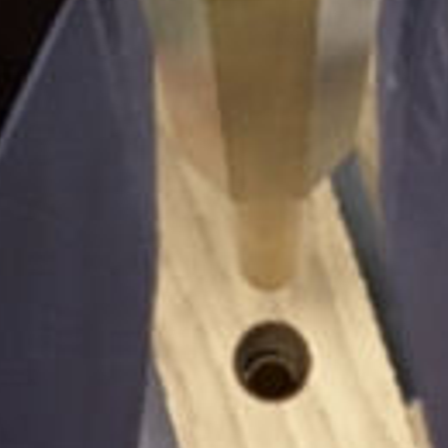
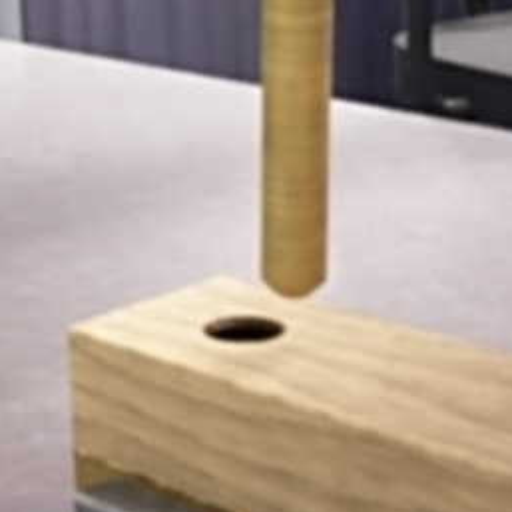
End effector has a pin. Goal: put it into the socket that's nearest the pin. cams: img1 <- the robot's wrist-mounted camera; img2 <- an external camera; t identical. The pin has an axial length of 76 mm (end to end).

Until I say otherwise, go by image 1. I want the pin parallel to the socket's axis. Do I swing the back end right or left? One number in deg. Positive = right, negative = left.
0.5
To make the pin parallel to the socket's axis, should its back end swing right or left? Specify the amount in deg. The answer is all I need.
0.5° right
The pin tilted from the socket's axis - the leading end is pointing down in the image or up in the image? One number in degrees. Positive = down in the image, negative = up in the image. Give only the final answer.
4.2
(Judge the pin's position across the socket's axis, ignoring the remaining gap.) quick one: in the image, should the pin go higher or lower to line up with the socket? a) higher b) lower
b
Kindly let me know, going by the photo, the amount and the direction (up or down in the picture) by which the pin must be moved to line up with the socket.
Down, 8.6 mm
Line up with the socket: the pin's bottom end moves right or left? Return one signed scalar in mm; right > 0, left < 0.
0.4
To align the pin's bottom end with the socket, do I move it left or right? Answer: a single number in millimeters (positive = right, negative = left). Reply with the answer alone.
0.4
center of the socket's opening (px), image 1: (273, 360)
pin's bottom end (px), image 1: (268, 263)
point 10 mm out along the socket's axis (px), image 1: (273, 352)
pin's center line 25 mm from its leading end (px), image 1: (266, 191)
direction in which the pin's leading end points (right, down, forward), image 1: [0.00, 0.41, 0.91]
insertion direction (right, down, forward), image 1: [-0.01, 0.34, 0.94]
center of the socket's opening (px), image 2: (243, 328)
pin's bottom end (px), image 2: (293, 292)
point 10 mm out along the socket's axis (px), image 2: (239, 225)
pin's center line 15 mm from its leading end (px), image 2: (295, 131)
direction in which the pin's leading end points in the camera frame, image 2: [0.02, 0.98, 0.19]
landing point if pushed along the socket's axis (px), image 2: (295, 355)
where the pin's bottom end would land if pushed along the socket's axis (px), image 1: (268, 272)
